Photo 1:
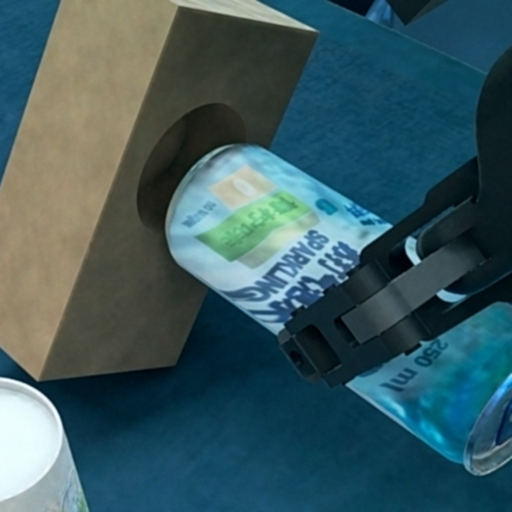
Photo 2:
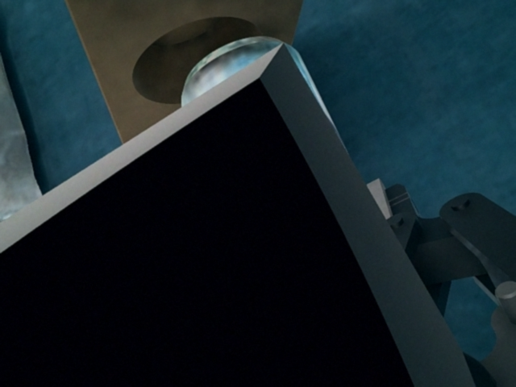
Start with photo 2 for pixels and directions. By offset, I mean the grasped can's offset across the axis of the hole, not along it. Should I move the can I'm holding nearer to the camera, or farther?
I should move it nearer.
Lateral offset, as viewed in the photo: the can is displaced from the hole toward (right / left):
Right
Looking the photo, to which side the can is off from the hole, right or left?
Right
